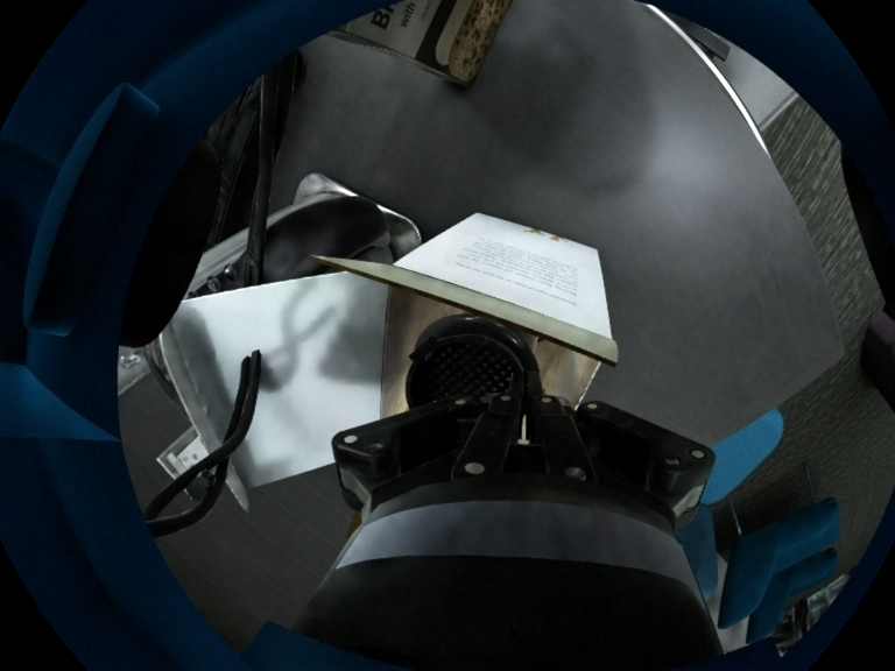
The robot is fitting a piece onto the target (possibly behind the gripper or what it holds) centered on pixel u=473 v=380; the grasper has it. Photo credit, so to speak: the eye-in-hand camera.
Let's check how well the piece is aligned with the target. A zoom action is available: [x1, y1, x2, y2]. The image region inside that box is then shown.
[380, 270, 580, 470]
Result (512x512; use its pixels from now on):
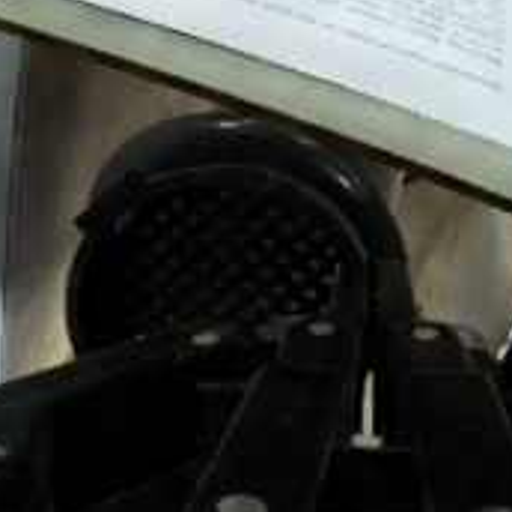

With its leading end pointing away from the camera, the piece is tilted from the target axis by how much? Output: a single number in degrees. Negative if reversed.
13

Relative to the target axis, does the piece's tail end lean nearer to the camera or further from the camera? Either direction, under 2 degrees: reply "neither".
nearer

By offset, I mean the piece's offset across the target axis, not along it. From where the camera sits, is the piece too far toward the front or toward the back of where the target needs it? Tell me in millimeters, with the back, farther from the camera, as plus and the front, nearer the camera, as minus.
-6.7 mm

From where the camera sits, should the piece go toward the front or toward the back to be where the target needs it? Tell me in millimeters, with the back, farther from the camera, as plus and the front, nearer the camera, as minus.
+6.7 mm

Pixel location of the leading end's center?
(234, 294)

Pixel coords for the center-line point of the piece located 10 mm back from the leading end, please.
(221, 313)

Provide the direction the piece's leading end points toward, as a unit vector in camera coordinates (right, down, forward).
[0.35, -0.27, 0.90]

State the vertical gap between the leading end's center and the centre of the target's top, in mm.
11.9

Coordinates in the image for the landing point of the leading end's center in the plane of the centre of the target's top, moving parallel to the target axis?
(249, 264)

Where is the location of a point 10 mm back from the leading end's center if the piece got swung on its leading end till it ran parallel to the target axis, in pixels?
(220, 322)

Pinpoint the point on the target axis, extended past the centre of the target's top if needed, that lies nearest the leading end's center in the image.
(222, 312)
